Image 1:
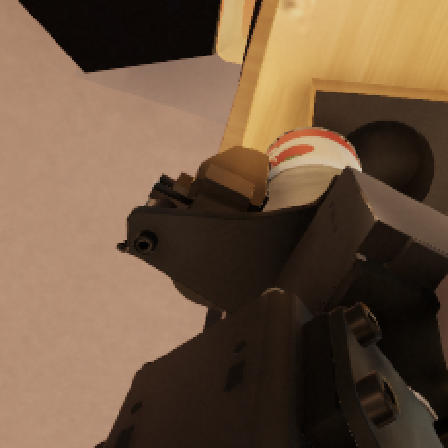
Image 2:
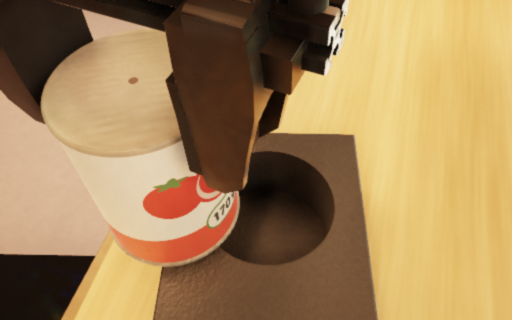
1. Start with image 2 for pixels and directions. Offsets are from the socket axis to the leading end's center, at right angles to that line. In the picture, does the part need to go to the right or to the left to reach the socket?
It needs to go to the right.
